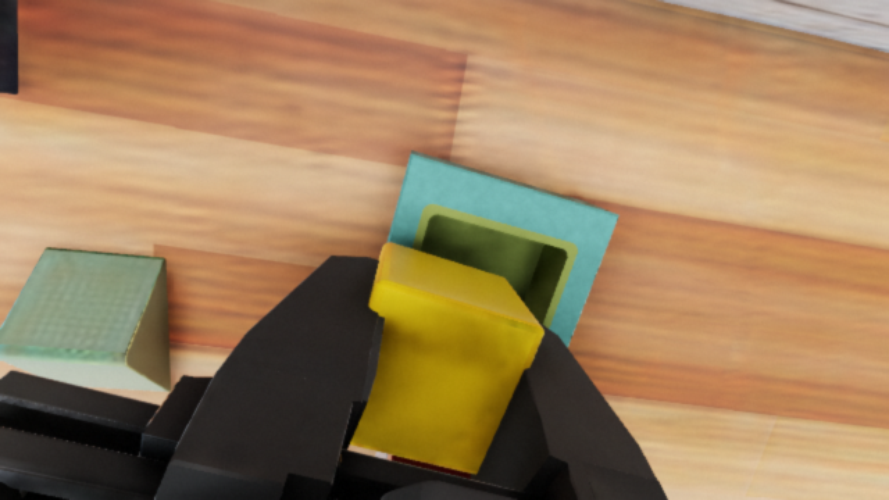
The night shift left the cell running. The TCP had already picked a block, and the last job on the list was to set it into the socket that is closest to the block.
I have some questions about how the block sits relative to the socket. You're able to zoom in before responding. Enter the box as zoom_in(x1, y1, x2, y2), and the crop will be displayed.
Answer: zoom_in(190, 40, 650, 500)
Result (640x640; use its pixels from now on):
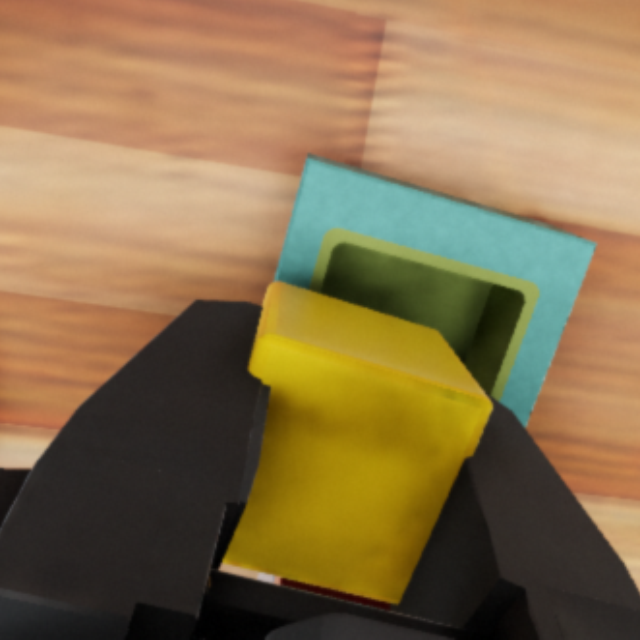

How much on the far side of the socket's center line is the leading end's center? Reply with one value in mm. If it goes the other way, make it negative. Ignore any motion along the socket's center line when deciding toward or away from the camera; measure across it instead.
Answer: +0.4

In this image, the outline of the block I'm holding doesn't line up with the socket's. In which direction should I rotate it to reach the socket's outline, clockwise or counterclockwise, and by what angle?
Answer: Counterclockwise, 3°.

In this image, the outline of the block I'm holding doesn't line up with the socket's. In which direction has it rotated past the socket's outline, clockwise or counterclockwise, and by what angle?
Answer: Clockwise, 3°.
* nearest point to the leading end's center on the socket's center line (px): x=405, y=368
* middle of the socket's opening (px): x=402, y=361

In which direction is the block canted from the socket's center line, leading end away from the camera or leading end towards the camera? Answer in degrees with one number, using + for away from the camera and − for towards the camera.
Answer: +1
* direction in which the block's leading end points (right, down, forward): [-0.09, -0.23, 0.97]

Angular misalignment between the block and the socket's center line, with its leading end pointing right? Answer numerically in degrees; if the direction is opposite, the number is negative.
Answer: -1

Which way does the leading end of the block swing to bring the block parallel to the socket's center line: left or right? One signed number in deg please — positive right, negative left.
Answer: +1
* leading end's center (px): x=329, y=387
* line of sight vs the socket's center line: 23 deg
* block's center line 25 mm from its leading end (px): x=339, y=464
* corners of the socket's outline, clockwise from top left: x=335, y=239, x=528, y=293, x=463, y=470, x=280, y=428
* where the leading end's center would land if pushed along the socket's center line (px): x=328, y=380
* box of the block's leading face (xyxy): [217, 276, 442, 488]
